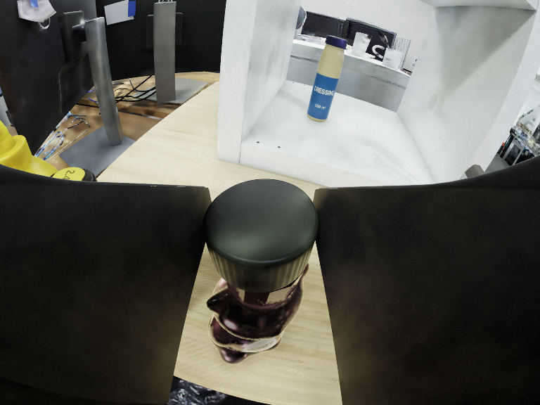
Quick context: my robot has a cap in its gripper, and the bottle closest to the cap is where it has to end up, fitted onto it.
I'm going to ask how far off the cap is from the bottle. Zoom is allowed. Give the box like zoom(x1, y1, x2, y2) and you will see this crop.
zoom(180, 170, 340, 330)
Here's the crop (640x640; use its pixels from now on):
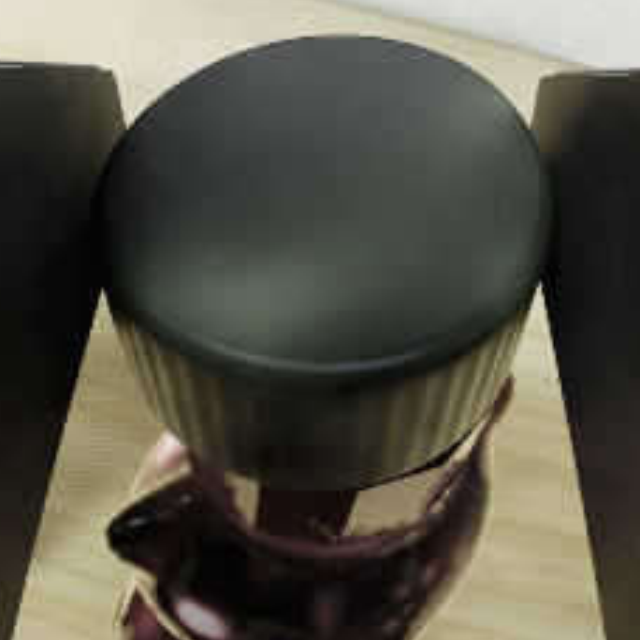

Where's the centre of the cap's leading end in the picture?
x=322, y=304

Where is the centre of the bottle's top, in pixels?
x=338, y=335

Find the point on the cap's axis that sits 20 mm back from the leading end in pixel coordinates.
x=318, y=173

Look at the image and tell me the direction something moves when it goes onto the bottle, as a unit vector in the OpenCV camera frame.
[-0.14, 0.70, 0.70]

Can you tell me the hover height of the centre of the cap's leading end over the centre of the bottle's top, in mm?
5.4 mm

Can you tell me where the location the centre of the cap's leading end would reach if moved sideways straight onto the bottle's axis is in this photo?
x=345, y=305

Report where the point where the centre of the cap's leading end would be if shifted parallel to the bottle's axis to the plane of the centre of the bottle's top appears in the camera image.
x=316, y=334

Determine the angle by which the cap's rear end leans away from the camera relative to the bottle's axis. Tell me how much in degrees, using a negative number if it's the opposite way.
-5

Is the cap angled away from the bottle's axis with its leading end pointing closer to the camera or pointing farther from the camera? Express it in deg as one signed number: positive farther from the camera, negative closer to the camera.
5

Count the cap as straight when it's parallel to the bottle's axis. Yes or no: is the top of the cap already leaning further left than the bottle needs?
yes

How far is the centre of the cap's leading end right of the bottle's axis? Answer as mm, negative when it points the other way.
-2.2

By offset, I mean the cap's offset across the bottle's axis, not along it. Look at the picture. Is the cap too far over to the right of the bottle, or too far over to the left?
left

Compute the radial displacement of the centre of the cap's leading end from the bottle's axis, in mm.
2.2 mm
